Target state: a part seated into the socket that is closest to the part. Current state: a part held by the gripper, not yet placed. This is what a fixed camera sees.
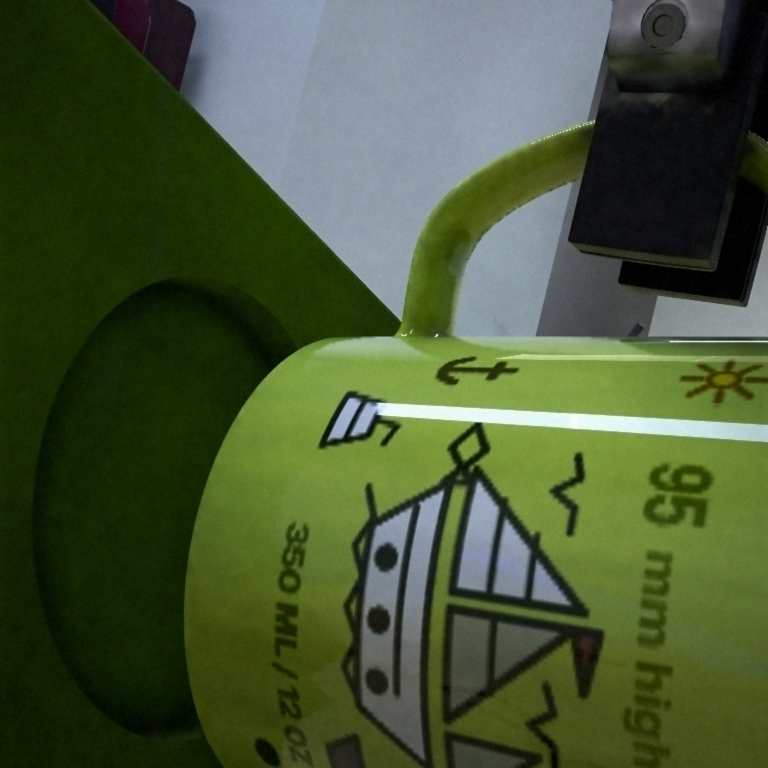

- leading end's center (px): (334, 561)
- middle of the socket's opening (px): (213, 501)
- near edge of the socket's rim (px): (32, 487)
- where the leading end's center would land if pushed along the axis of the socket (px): (240, 556)
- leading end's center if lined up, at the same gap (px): (310, 503)
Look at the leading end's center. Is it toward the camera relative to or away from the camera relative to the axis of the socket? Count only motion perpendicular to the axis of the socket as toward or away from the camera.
away
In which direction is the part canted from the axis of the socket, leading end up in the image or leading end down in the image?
up
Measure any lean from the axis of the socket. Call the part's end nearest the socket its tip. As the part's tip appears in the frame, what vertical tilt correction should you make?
Tip tilted down
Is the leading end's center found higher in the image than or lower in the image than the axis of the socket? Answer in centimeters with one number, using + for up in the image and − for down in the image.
-1.0
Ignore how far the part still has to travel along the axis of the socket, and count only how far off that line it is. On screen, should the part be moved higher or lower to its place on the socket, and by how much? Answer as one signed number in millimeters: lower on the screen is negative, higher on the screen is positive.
+10 mm
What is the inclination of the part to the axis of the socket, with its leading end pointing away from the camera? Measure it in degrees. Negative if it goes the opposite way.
1
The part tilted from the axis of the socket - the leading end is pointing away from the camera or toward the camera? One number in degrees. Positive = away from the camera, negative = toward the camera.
1
